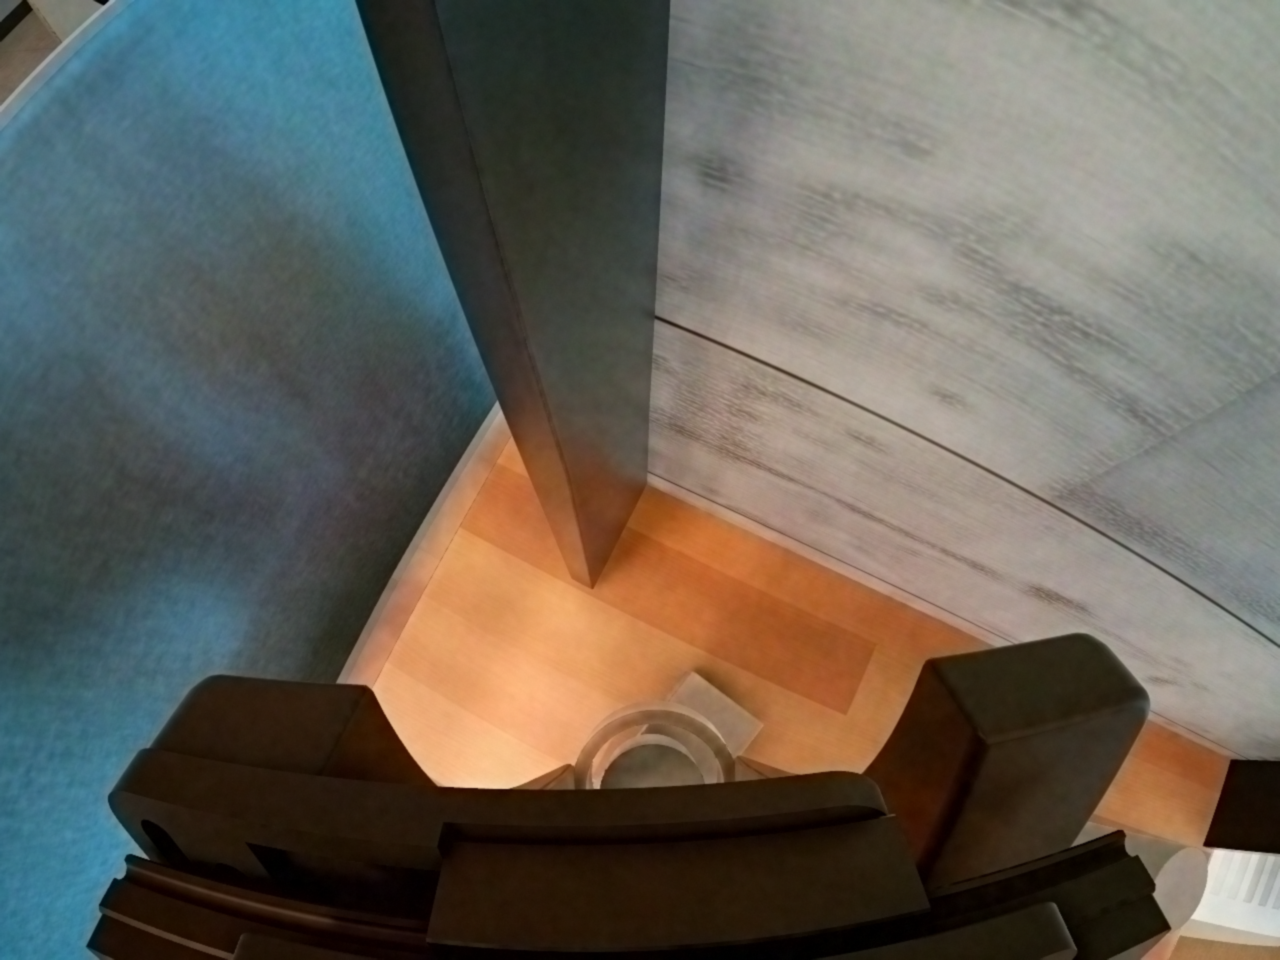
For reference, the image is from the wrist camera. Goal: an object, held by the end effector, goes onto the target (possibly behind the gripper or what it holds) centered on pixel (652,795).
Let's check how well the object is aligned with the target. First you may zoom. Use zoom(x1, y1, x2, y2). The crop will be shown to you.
zoom(510, 600, 810, 900)
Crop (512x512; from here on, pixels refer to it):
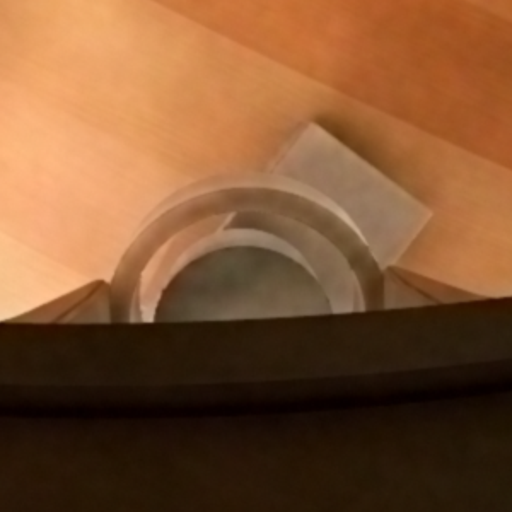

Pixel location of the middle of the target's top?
(243,333)

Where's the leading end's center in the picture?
(246,296)

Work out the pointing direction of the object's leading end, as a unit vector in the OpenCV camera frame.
[0.01, 0.20, 0.98]

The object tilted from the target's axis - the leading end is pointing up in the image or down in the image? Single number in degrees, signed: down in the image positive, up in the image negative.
-6

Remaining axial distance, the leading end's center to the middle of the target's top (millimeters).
Can't tell exactly from nearly end-on: probably 0 to 8 mm. A side view would help.

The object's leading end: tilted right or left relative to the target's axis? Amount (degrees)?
0°

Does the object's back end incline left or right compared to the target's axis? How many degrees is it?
0°

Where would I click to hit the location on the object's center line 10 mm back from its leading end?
(247,313)

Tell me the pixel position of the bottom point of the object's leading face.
(246,414)

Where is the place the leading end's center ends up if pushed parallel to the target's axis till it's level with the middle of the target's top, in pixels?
(246,292)

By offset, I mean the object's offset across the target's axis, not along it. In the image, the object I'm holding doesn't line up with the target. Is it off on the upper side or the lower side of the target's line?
upper

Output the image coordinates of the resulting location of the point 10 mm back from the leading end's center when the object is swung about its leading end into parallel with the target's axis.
(247,307)
